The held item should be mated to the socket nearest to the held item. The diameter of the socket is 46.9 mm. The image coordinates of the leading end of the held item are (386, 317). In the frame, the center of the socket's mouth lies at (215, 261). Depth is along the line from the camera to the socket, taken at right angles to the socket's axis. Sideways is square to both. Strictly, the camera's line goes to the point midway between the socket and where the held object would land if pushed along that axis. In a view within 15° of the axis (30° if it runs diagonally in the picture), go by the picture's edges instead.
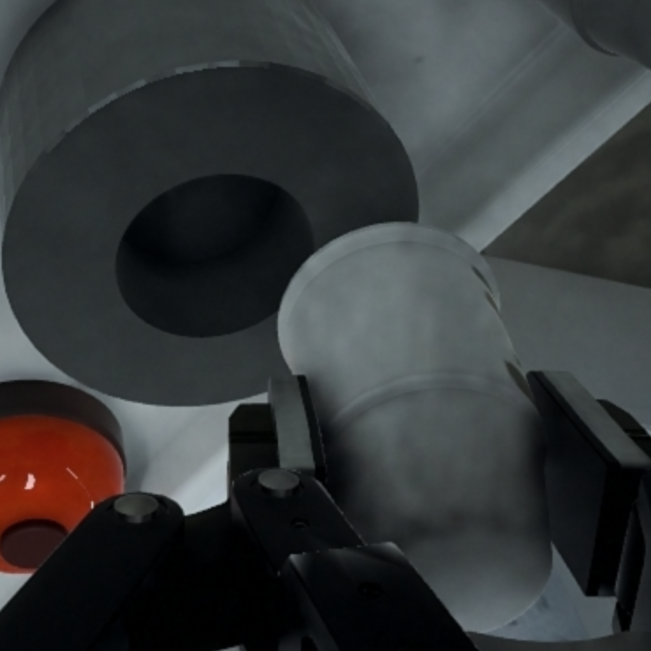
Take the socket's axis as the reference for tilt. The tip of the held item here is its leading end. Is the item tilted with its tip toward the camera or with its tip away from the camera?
It's tilted 11° with its tip away from the camera.
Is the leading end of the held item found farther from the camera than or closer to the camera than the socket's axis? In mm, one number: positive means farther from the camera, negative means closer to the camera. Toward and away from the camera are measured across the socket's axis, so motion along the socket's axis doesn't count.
-2.0
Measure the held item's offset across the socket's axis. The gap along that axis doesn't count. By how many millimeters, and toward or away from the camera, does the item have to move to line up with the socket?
2.0 mm away from the camera.
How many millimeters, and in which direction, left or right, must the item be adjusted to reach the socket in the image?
29.5 mm, left
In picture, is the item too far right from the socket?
Yes
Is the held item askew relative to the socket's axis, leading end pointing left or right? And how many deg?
right, 7 degrees
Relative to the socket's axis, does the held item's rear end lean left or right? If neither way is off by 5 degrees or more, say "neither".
left
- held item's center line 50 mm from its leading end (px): (433, 493)
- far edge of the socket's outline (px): (246, 328)
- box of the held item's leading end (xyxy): [277, 219, 497, 402]
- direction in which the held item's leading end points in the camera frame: [0.01, -0.62, 0.78]
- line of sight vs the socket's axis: 39 degrees
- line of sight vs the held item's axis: 35 degrees
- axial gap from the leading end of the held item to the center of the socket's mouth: 38.8 mm
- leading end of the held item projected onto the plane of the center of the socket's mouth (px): (333, 206)
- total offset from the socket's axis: 29.6 mm
